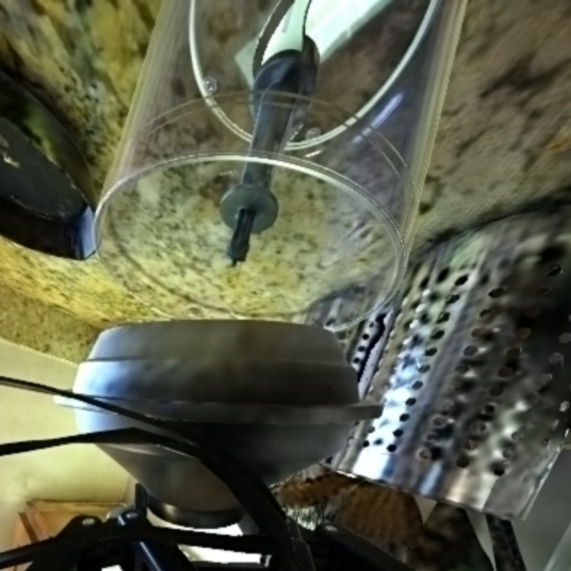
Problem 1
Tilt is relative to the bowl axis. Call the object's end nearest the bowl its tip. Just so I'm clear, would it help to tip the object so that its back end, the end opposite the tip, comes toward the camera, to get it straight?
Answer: Yes
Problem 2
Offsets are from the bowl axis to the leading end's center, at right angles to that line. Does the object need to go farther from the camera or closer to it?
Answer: Farther from the camera, by 12.2 mm.
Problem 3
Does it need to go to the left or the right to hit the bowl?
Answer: right
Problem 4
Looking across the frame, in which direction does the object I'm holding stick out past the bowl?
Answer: To the left.
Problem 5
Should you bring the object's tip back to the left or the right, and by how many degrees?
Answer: The right, 11.6°
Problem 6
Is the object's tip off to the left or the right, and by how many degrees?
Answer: The left, 11.6°
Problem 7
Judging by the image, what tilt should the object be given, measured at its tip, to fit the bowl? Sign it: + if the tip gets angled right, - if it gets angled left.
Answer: 11.6°
